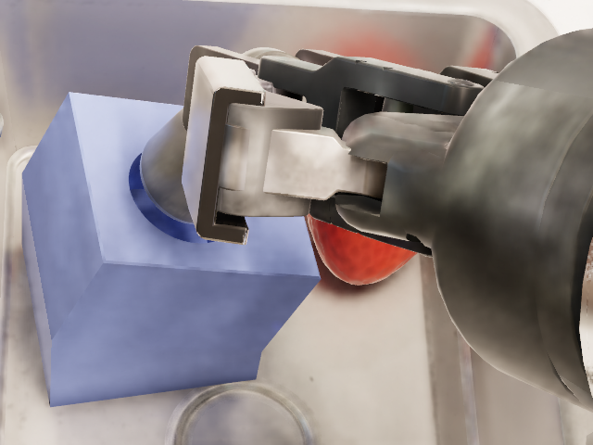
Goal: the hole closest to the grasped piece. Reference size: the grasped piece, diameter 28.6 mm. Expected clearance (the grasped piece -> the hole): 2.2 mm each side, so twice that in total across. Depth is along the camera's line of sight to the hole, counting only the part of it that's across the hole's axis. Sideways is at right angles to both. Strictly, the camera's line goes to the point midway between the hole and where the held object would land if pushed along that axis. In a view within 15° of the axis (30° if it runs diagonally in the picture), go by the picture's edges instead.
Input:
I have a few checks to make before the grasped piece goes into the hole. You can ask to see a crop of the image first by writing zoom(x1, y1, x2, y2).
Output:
zoom(50, 60, 260, 270)
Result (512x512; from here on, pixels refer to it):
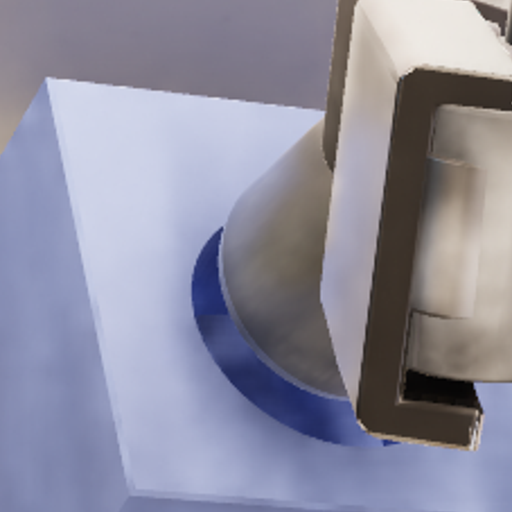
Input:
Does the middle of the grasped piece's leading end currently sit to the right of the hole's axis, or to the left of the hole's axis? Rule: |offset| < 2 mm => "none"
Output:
left
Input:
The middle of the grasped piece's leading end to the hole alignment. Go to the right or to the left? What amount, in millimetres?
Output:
right, 2.4 mm
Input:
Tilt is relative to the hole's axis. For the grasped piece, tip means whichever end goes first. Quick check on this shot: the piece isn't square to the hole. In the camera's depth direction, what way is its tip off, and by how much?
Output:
Away from the camera, 7.6°
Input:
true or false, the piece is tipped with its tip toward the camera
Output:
false
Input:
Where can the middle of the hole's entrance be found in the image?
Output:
(327, 325)
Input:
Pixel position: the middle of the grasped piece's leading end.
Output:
(325, 289)
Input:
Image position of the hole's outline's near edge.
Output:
(267, 414)
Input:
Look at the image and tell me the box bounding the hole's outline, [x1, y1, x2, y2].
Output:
[191, 208, 460, 447]
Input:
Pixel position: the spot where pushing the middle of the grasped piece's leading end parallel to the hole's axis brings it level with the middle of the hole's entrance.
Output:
(307, 316)
